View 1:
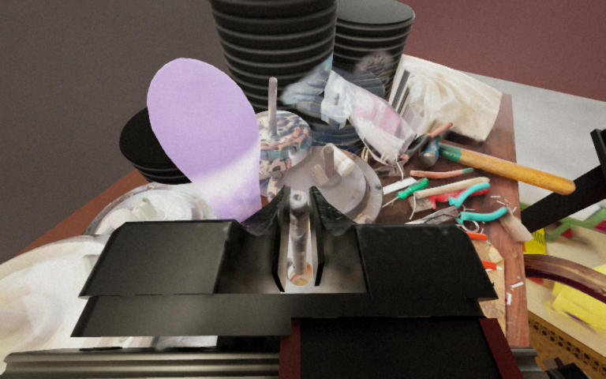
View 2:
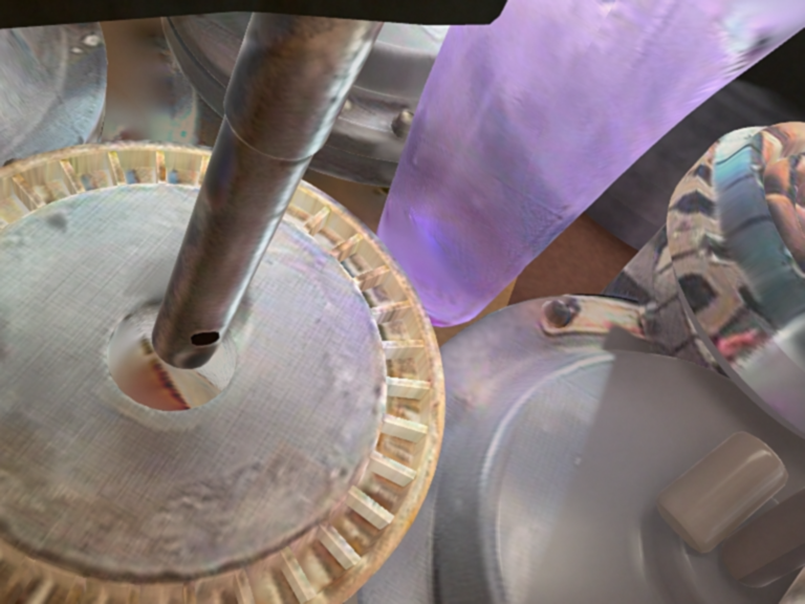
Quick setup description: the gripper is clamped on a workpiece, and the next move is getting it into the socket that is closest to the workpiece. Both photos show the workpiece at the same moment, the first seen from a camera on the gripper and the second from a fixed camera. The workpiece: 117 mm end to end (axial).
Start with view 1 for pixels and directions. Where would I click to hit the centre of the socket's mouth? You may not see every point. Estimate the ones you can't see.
x=300, y=272
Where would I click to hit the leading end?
x=299, y=268
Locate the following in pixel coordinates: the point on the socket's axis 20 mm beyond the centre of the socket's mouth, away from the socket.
x=300, y=267
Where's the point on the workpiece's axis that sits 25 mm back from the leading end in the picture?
x=299, y=258
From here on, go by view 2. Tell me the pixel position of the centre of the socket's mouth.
x=173, y=353
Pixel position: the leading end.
x=185, y=340
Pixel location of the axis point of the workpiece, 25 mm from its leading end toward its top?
x=210, y=278
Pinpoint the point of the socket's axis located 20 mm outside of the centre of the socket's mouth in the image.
x=179, y=305
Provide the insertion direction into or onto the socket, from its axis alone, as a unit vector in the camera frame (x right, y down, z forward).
[-0.30, 0.53, 0.79]
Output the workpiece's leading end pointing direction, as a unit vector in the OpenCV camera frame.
[-0.41, 0.51, 0.76]
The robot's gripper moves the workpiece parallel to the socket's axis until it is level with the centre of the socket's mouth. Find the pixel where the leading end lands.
x=183, y=353
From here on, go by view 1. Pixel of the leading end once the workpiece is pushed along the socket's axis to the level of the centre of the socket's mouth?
x=300, y=270
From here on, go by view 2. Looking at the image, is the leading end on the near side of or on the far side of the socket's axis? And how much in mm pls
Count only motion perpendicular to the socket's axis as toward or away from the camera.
0.3 mm to the far side
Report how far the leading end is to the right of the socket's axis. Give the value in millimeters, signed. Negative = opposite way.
2.0
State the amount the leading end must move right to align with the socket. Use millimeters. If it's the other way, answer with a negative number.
-2.0
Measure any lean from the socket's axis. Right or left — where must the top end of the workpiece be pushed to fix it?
It must be pushed to the left.
